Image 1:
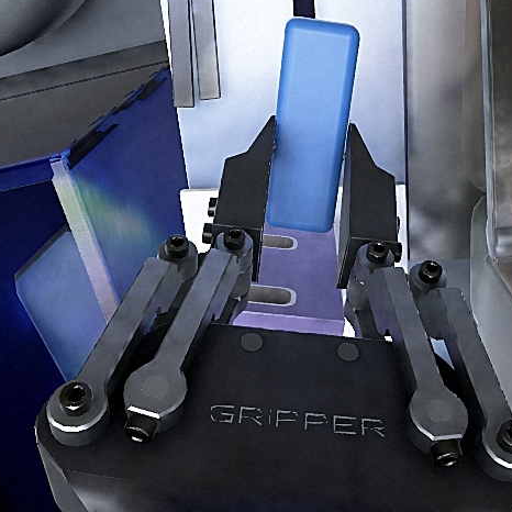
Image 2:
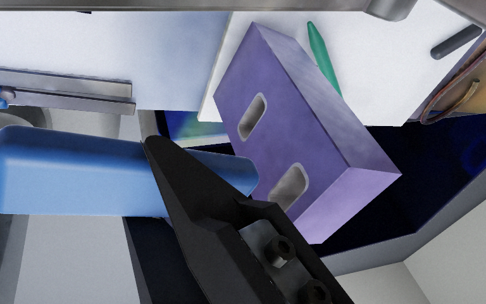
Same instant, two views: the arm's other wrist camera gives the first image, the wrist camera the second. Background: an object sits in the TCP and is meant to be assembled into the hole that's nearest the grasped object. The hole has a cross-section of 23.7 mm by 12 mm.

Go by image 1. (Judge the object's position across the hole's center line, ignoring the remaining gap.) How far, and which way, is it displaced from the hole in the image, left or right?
11.3 mm right
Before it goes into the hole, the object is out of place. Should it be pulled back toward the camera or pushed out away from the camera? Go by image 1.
Pushed out
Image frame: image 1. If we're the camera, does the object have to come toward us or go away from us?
away from us
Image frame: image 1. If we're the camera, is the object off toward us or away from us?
toward us
